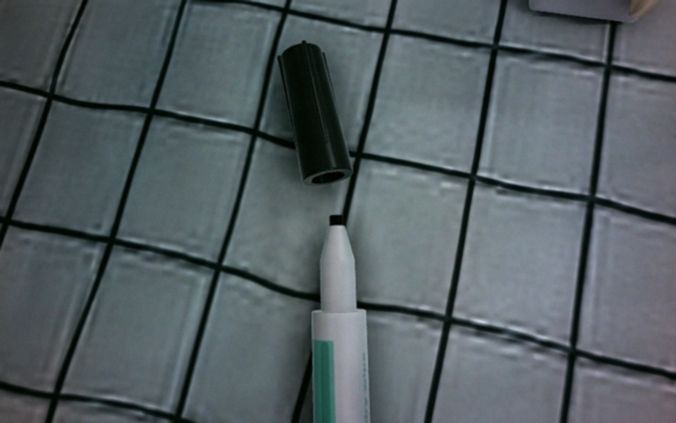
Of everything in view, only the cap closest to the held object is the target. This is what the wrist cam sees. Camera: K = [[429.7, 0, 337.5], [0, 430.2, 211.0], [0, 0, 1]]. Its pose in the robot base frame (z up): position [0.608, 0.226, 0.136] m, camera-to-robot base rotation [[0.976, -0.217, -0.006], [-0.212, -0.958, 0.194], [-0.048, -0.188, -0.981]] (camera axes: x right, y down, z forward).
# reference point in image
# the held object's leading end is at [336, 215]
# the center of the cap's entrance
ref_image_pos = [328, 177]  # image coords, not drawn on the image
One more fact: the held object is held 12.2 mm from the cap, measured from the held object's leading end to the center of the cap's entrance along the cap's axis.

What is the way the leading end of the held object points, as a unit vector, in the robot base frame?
[0.19, 0.98, 0.03]

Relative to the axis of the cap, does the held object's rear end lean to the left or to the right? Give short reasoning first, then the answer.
Leading end at [336, 215]
50 mm back along its center line: [341, 395]
If it were straight, that would be at [375, 392]
The difference has a component of 34.0 px to the left
At about 3.66 px/mm, that's 34.0 / 3.66 = 9.3 mm
Its rear end leans asin(9.3 / 50) = 11° that way, so its leading end points to the right
Final answer: left

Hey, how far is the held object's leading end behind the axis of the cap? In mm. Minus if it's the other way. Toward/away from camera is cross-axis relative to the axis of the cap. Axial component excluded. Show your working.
Leading end at [336, 215], cap at [328, 177]
Gap along the axis ≈ 12.2 mm
Pushed straight in, it lands at [327, 176]
Its miss has a component of 1.5 px toward the viewer
Scale that way ≈ 0.92 px/mm
Offset = 1.5 / 0.92 = 1.6 mm
Final answer: -1.6

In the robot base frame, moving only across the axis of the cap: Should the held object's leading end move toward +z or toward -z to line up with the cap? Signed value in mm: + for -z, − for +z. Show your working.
Move to the right ≈ 0.0 mm, along [1.00, 0.00, -0.01]
Move away from the viewer ≈ 1.7 mm, along [-0.01, 0.00, -1.00]
z: 0.0 × -0.01 + 1.7 × -1.0 = -1.7 mm
Final answer: +1.7

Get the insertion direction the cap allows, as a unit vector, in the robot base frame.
[0.00, 1.00, 0.00]

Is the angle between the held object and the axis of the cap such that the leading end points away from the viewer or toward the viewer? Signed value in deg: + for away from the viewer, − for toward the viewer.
-2
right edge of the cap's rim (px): [344, 174]
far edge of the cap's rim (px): [328, 182]
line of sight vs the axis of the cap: 74 degrees
